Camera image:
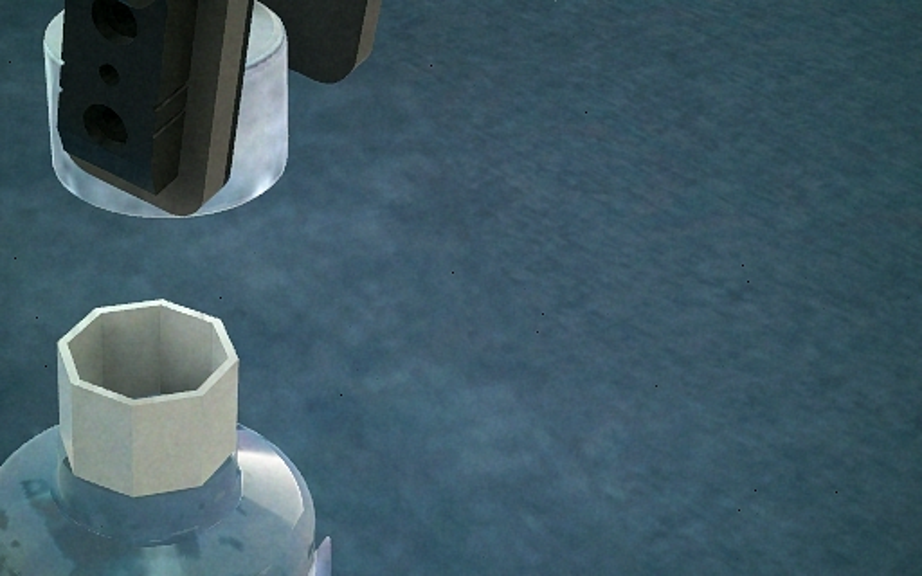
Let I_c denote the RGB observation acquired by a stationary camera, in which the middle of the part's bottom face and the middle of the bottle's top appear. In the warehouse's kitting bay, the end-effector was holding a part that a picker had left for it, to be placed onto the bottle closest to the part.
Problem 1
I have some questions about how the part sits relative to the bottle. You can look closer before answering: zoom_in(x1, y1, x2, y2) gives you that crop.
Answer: zoom_in(0, 0, 540, 540)
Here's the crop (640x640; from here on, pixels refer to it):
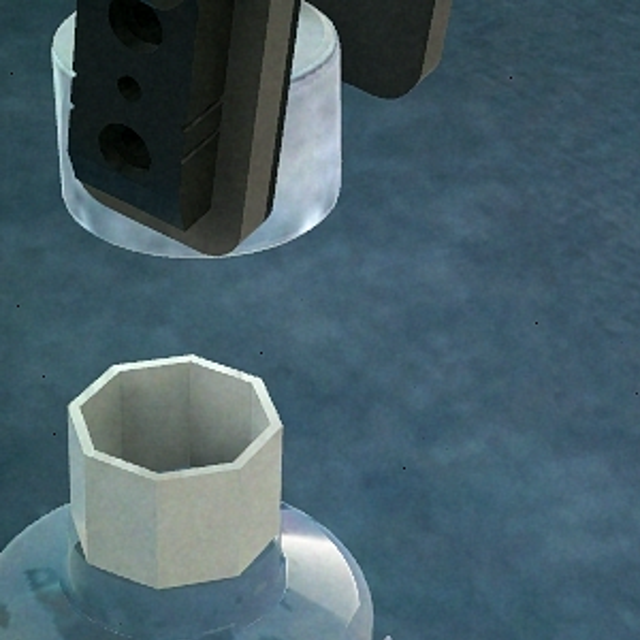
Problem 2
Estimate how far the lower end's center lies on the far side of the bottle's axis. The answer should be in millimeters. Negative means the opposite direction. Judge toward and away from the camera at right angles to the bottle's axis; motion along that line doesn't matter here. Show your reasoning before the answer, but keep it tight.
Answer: Lower end at (202, 196), bottle at (176, 413)
Gap along the axis ≈ 34.0 mm
Pushed straight on, it lands at (199, 421)
Its miss has a component of 7.3 px to the near side
Scale that way ≈ 4.67 px/mm
Offset = 7.3 / 4.67 = 1.6 mm
=> -1.6
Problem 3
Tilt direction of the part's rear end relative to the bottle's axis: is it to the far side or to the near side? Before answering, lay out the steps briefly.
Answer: Lower end at (202, 196)
10 mm back along its center line: (199, 121)
If it were straight, that would be at (203, 123)
The difference has a component of 2.7 px to the far side
At about 4.24 px/mm, that's 2.7 / 4.24 = 0.6 mm
Its rear end leans asin(0.6 / 10) = 3° that way, so its lower end points to the near side
=> Far side
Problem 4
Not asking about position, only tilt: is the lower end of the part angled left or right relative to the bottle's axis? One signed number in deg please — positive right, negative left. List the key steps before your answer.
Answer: Lower end at (202, 196)
10 mm back along its center line: (199, 121)
If it were straight, that would be at (203, 123)
The difference has a component of 3.9 px left
At about 8.55 px/mm, that's 3.9 / 8.55 = 0.5 mm
Its rear end leans asin(0.5 / 10) = 3° that way, so its lower end points right
=> 3
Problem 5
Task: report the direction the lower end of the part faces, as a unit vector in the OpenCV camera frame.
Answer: [-0.04, 0.85, 0.52]
